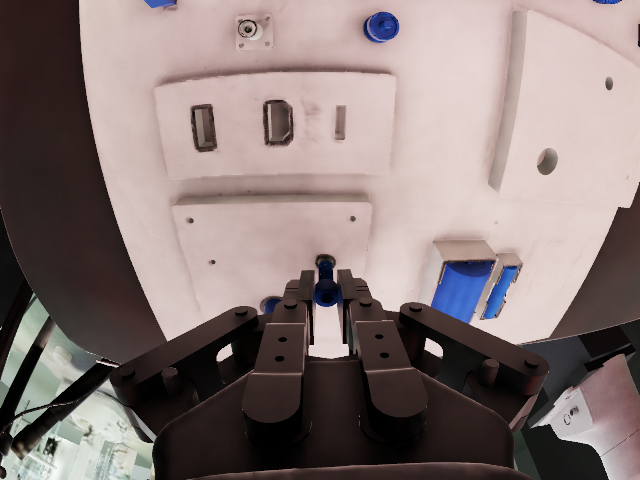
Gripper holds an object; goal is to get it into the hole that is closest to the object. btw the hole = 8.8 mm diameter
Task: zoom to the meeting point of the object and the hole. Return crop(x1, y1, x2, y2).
crop(260, 220, 360, 320)
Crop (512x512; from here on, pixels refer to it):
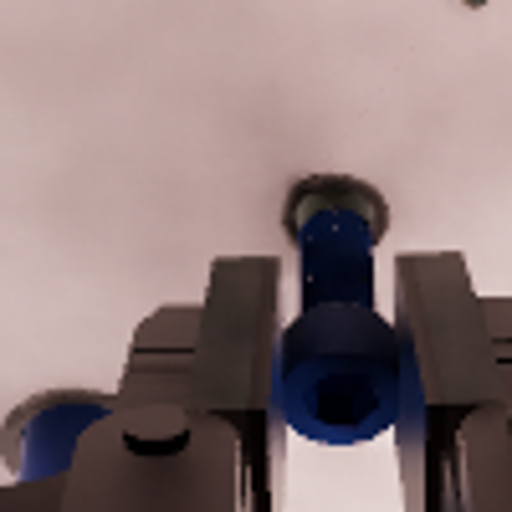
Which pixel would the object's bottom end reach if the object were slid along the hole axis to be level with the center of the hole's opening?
(334, 215)
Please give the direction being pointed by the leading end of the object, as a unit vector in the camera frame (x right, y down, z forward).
[-0.01, -0.51, 0.86]
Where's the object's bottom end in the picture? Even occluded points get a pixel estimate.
(335, 234)
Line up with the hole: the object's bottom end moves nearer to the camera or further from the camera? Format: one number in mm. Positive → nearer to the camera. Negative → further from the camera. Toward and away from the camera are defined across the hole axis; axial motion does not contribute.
-0.3
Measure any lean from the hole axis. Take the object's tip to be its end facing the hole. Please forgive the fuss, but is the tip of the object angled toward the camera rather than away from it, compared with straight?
No
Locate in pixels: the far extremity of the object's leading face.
(337, 263)
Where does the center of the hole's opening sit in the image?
(333, 218)
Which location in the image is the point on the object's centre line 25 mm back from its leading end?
(340, 381)
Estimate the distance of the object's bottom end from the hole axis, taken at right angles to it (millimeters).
0.3 mm
